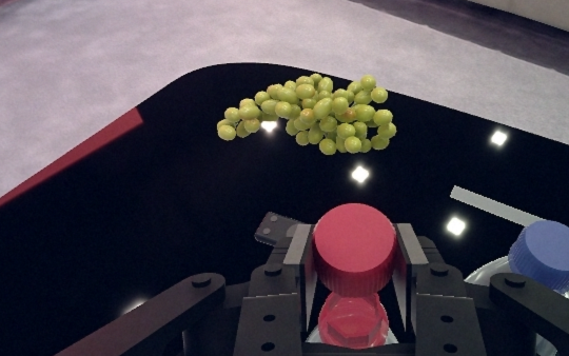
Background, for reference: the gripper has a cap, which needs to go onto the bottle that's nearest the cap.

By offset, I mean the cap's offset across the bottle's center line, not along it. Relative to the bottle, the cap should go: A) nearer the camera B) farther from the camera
A

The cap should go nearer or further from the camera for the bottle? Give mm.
Nearer, 5 mm.

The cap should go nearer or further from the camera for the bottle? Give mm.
Nearer, 5 mm.
